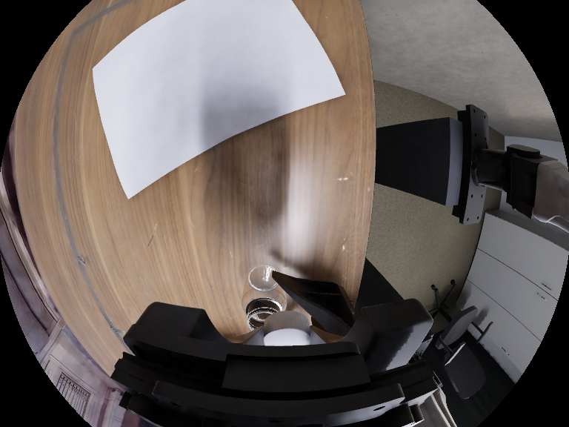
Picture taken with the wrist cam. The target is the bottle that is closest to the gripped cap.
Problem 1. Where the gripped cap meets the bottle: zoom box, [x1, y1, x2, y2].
[200, 240, 320, 360]
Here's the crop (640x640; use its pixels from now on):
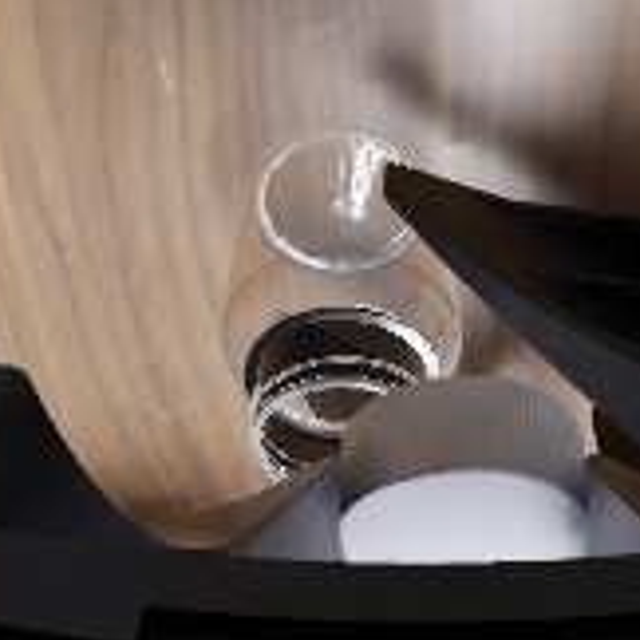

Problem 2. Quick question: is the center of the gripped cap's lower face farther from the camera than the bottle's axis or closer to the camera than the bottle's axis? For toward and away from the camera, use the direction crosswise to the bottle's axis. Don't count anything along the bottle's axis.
closer

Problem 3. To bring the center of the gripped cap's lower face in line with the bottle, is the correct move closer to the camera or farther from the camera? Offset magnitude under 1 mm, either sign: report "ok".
farther

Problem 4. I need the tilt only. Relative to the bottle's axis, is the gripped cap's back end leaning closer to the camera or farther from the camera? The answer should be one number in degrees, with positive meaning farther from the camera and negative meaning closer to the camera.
+4.7
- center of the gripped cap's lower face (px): (468, 449)
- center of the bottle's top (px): (344, 446)
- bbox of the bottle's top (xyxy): [249, 382, 438, 502]
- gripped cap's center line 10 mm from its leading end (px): (469, 500)
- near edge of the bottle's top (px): (335, 381)
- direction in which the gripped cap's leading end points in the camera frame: [-0.01, -0.36, 0.93]
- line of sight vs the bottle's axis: 48.1°
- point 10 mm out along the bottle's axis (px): (345, 488)
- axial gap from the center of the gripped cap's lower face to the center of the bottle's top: 0.0158 m
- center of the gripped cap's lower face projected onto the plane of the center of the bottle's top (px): (458, 381)
